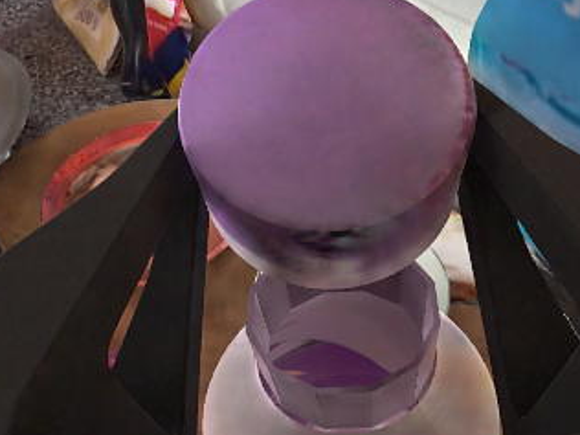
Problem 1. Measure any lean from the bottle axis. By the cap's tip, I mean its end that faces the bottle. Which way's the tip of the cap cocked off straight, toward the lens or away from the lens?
Away
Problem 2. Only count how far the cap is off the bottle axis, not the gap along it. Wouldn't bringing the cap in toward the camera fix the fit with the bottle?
Yes
